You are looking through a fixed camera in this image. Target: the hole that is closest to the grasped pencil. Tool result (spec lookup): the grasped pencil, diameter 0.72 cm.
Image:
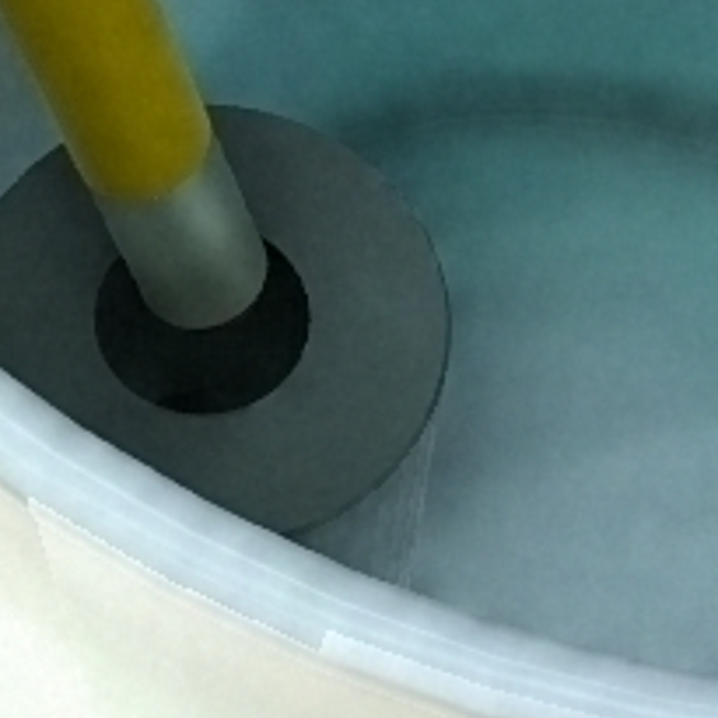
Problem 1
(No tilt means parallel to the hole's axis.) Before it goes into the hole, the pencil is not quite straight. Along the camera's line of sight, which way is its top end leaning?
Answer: Away from the camera
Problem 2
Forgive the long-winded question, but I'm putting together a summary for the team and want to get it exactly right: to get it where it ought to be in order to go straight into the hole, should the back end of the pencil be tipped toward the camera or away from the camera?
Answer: Toward
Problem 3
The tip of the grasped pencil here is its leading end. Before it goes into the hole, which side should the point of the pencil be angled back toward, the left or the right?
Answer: It should be angled back toward the left.
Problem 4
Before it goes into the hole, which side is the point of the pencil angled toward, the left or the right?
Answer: It's angled toward the right.
